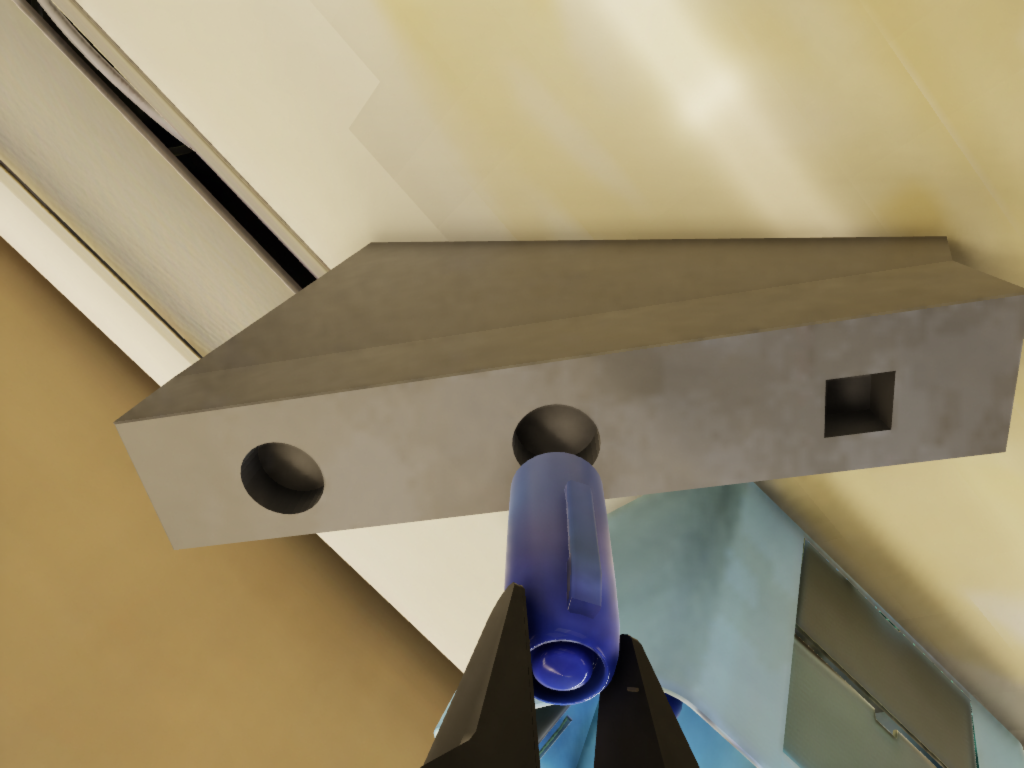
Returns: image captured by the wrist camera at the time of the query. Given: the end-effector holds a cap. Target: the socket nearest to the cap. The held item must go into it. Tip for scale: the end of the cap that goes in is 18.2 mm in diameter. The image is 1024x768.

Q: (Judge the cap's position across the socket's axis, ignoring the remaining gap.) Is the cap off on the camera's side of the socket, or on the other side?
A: the camera's side
